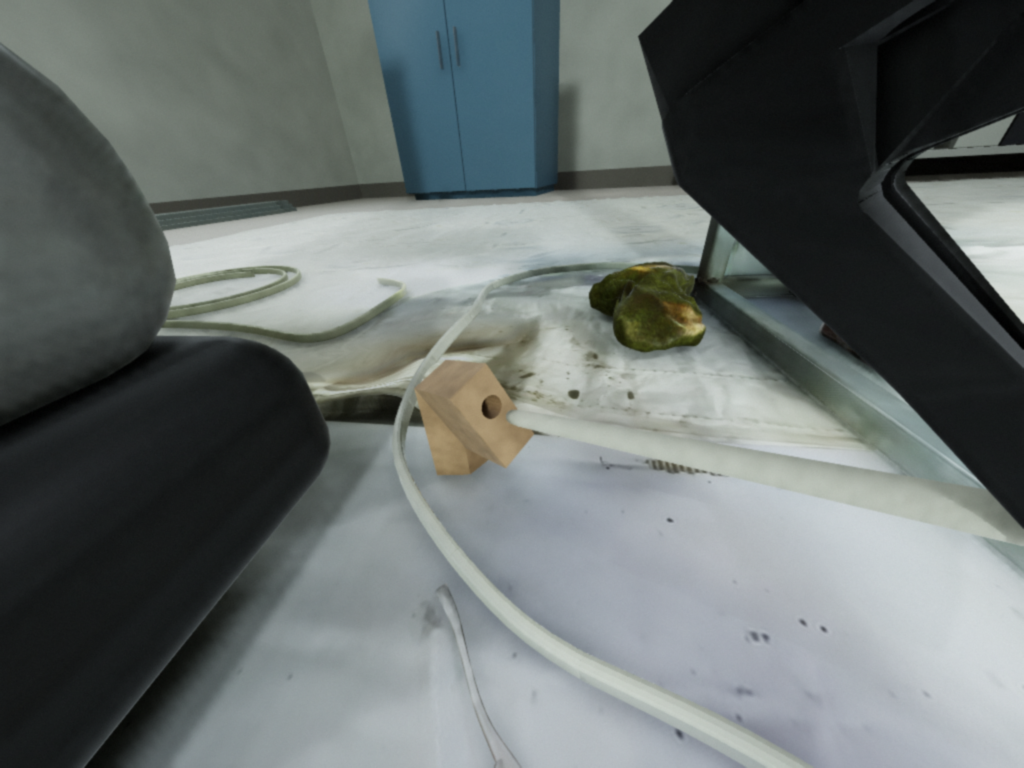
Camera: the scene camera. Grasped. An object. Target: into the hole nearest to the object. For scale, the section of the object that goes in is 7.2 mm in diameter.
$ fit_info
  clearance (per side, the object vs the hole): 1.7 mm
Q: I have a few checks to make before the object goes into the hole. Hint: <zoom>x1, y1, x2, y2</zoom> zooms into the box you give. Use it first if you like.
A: <zoom>460, 350, 560, 450</zoom>
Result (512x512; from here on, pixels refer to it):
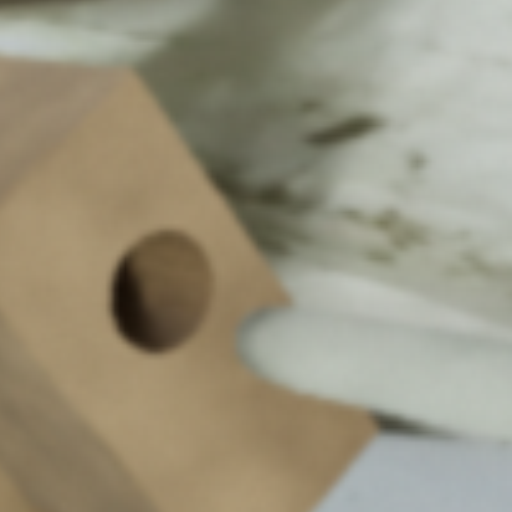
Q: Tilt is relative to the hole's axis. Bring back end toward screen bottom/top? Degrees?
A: Toward screen bottom, 3.0°
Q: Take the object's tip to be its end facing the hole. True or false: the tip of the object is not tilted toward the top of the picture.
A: True
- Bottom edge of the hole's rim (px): x=145, y=352
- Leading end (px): x=250, y=337
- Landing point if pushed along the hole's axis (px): x=244, y=335
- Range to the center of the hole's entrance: 14.4 cm
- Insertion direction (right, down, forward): [-0.61, -0.10, 0.79]
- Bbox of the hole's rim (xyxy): [110, 230, 213, 353]
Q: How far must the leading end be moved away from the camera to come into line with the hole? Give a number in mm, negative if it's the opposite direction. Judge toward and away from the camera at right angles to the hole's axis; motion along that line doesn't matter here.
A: -9.7
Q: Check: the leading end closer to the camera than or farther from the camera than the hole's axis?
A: Farther
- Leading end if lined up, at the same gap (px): x=169, y=293
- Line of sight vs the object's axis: 37.4°
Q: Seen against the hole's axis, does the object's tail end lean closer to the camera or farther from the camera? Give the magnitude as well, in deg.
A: Closer, 1.6°
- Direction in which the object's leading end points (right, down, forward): [-0.60, -0.04, 0.80]
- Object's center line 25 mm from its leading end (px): x=447, y=377
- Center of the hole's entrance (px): x=162, y=291
